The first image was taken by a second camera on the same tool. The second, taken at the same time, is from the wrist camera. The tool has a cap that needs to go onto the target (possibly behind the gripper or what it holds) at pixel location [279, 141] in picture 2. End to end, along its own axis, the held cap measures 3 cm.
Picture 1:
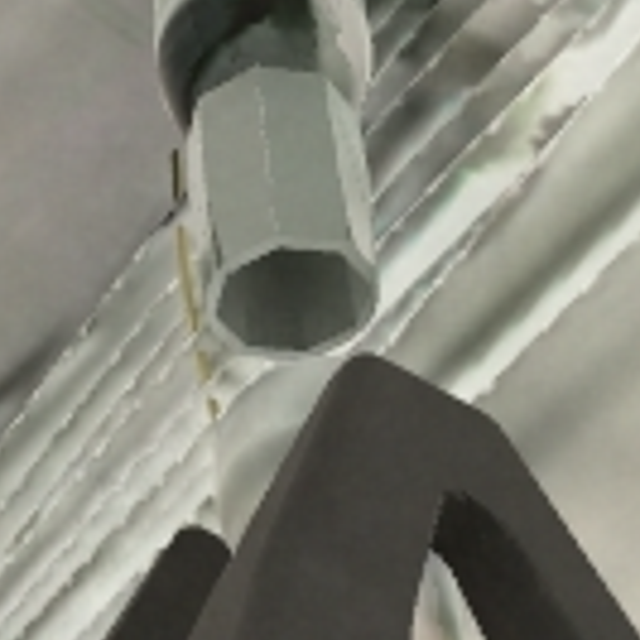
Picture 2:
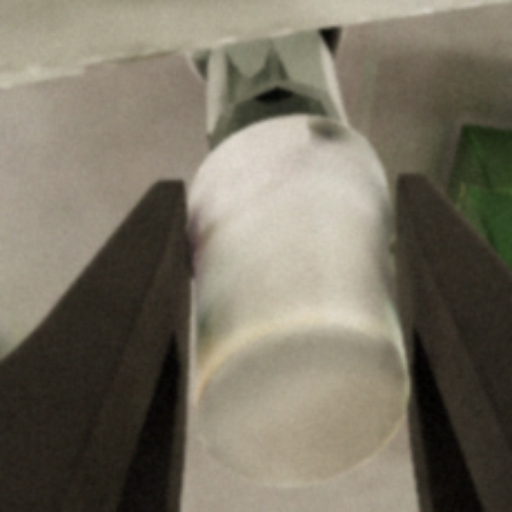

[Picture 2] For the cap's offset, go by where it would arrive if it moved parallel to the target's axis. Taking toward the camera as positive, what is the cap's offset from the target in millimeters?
2 mm
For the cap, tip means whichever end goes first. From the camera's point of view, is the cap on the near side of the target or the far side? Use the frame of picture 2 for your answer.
The near side.
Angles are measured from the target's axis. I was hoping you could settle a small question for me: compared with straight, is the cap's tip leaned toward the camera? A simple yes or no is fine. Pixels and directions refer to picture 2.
Yes
